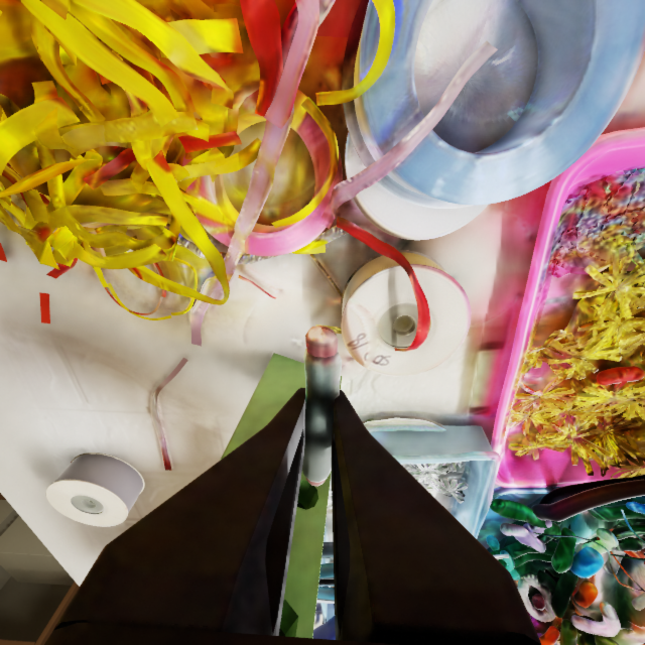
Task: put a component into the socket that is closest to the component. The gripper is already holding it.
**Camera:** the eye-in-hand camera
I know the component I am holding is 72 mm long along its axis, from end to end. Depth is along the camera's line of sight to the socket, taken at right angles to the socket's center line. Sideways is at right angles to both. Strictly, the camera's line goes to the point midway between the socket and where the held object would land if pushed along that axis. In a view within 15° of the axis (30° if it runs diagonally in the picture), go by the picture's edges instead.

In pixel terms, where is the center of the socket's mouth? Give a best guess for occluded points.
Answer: (304, 494)
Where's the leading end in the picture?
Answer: (315, 480)
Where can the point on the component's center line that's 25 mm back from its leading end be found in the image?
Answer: (317, 437)
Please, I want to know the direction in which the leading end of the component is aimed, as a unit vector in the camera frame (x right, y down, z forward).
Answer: [-0.04, 0.89, 0.45]
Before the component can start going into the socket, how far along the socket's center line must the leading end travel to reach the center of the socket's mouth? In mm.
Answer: 11 mm
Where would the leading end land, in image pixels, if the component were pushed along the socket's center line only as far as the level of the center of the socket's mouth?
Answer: (308, 494)
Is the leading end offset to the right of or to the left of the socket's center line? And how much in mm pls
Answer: 2 mm right
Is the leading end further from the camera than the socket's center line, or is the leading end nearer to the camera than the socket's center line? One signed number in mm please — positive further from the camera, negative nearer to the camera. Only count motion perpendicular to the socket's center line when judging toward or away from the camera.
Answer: 1
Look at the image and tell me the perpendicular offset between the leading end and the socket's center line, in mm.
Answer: 2
